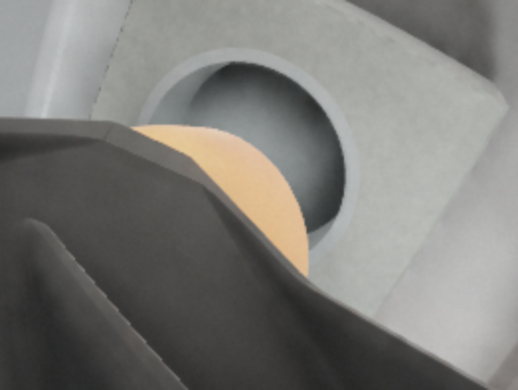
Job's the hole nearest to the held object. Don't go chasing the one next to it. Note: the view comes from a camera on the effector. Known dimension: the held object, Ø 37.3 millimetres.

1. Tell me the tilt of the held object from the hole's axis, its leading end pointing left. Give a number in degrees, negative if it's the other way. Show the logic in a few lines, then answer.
Leading end at (196, 248)
10 mm back along its center line: (161, 259)
If it were straight, that would be at (166, 273)
The difference has a component of 4.9 px left
At about 6.43 px/mm, that's 4.9 / 6.43 = 0.8 mm
Its tail end leans asin(0.8 / 10) = 5° that way, so its leading end points right
Answer: -5
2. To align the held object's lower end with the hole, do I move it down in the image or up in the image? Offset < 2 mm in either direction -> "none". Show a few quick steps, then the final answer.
Leading end at (196, 248), hole at (238, 170)
Gap along the axis ≈ 17.5 mm
Pushed straight in, it lands at (236, 213)
Its miss has a component of 43.4 px down in the image
Scale that way ≈ 5.39 px/mm
Offset = 43.4 / 5.39 = 8.1 mm
Answer: Up
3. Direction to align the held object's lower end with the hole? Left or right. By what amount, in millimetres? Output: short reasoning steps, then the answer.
Leading end at (196, 248), hole at (238, 170)
Gap along the axis ≈ 17.5 mm
Pushed straight in, it lands at (236, 213)
Its miss has a component of 1.5 px left
Scale that way ≈ 5.3 px/mm
Offset = 1.5 / 5.3 = 0.3 mm
Answer: 0.3 mm right
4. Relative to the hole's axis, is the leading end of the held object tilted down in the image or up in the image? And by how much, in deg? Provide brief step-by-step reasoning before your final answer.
Leading end at (196, 248)
10 mm back along its center line: (161, 259)
If it were straight, that would be at (166, 273)
The difference has a component of 12.3 px up in the image
At about 6.53 px/mm, that's 12.3 / 6.53 = 1.9 mm
Its tail end leans asin(1.9 / 10) = 11° that way, so its leading end points down in the image
Answer: 11° down
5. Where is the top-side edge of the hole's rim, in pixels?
(238, 61)
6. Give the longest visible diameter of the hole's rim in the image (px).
214
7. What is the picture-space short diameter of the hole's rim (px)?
193
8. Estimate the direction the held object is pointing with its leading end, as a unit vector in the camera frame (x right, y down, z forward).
[0.43, -0.11, 0.89]
